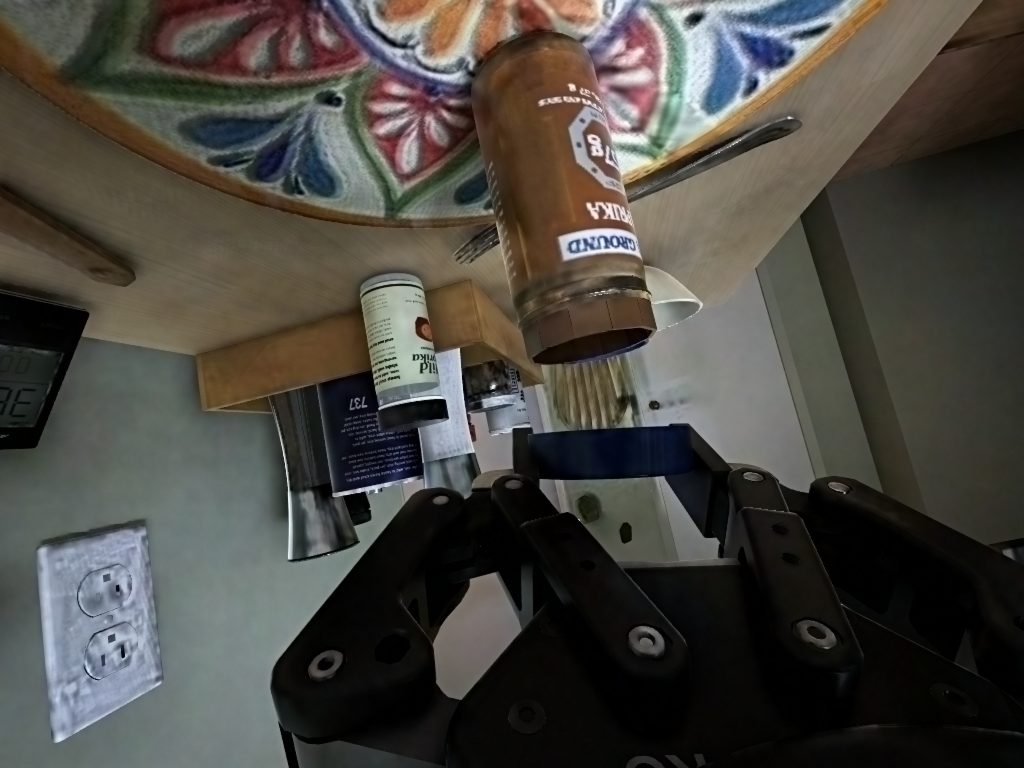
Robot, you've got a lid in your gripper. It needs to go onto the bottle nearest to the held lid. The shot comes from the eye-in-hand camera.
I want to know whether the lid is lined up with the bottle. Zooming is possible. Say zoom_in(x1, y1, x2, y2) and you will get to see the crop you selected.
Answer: zoom_in(480, 230, 750, 500)
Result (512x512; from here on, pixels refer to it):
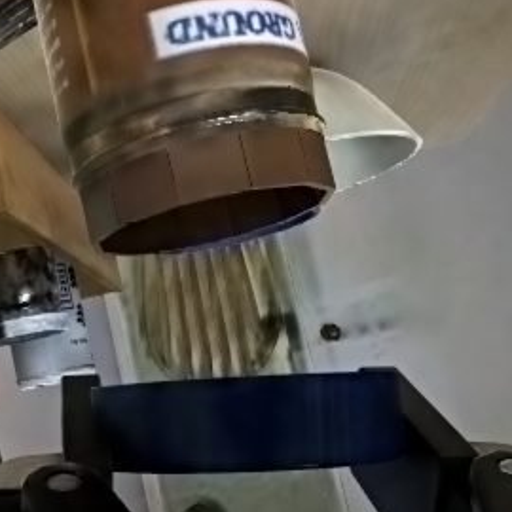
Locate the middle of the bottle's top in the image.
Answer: (210, 224)
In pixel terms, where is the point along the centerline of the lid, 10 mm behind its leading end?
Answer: (244, 440)
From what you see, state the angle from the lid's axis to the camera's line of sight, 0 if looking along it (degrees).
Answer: 89°
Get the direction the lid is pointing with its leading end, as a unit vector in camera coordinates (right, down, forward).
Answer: [-0.05, -0.99, 0.13]
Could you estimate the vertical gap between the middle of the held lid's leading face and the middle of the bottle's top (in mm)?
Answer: 28 mm
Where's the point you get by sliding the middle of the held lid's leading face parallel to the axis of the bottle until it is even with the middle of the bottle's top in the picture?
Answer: (203, 219)
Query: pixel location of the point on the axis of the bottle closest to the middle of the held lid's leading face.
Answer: (246, 379)
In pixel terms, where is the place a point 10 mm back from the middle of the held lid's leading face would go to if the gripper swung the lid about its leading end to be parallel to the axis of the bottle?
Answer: (253, 439)
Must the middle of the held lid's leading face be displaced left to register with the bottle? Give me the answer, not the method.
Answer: No
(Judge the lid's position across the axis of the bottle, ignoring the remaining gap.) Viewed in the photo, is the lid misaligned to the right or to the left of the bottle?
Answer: Left
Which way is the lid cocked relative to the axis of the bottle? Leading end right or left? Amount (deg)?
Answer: Right, 9°
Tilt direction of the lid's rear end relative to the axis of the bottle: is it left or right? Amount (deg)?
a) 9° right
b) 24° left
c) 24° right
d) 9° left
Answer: d
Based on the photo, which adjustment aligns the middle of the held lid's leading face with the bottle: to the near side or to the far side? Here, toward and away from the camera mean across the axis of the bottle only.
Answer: Far side
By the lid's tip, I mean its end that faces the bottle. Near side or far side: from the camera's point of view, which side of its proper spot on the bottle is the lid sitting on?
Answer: Near side
